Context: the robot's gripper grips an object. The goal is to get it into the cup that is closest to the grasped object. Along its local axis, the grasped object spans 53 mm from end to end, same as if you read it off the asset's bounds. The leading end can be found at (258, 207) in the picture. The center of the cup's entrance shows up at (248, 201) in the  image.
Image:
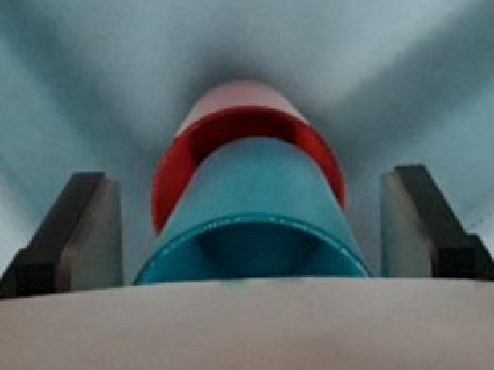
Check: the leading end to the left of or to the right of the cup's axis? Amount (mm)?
2.0 mm right
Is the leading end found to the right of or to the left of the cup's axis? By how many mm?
2.0 mm right
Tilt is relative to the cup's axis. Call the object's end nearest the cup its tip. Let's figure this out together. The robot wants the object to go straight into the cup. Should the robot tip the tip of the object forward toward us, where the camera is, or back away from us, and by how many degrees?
Back away from us, 3 degrees.
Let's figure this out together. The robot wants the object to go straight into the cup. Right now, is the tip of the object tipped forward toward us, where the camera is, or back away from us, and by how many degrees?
Forward toward us, 3 degrees.
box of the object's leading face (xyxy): [184, 136, 332, 277]
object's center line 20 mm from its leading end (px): (257, 249)
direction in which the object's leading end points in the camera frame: [-0.02, -0.13, 0.99]
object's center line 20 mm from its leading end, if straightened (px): (263, 243)
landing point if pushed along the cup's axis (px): (257, 202)
